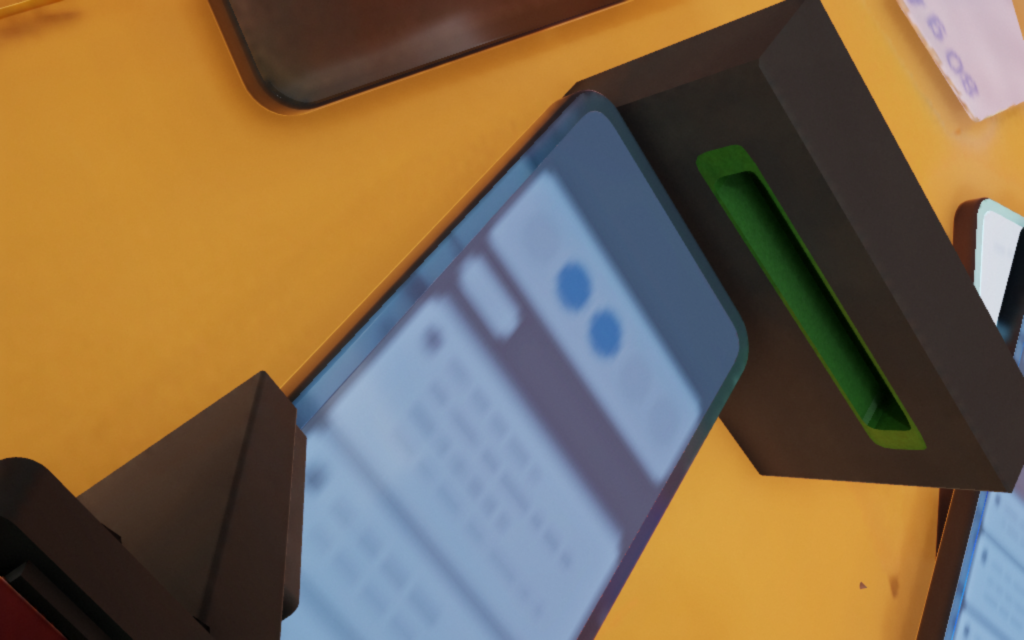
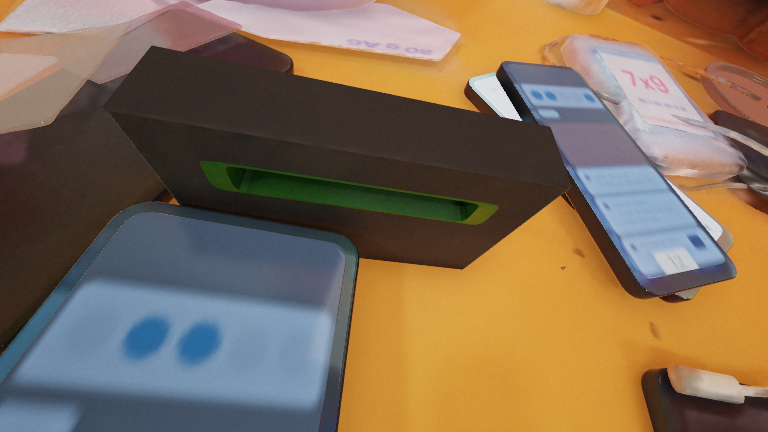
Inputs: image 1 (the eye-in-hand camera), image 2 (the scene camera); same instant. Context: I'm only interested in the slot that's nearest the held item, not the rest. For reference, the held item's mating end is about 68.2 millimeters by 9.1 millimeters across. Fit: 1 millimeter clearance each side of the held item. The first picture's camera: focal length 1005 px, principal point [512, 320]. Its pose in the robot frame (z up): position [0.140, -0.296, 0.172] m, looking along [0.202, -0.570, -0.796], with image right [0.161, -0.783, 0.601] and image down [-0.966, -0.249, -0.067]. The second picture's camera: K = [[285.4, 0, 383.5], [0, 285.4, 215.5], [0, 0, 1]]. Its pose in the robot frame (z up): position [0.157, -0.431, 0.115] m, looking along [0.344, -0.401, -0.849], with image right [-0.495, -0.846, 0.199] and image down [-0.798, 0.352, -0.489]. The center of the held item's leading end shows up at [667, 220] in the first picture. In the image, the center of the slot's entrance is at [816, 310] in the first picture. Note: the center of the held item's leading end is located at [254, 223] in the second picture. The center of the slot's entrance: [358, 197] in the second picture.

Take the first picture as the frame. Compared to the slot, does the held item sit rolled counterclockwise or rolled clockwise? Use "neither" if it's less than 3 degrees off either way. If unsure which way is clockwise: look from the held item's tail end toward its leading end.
neither
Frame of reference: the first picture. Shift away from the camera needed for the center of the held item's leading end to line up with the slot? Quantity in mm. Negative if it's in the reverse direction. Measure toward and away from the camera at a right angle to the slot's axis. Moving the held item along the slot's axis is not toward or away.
3.9
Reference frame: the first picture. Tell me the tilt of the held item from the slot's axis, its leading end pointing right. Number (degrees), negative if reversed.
-2
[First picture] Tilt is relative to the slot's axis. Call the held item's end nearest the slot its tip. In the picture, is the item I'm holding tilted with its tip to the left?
Yes
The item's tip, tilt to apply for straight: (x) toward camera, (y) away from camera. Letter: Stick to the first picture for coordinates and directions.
x
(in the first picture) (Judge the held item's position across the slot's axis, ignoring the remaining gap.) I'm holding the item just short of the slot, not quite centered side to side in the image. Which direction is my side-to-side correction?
Rightward.
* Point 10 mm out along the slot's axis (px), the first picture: [795, 344]
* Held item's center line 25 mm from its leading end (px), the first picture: [612, 296]
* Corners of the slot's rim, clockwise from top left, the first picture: [708, 179], [754, 169], [914, 430], [868, 429]
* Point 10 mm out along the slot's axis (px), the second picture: [355, 227]
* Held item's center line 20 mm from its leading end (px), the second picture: [229, 283]
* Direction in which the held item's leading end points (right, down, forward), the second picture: [0.06, -0.79, 0.61]
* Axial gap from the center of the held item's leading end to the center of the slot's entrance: 4.4 mm
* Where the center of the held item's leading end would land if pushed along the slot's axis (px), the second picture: [257, 211]
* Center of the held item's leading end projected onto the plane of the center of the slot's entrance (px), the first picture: [678, 206]
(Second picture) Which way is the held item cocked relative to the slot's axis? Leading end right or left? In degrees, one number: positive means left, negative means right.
-4
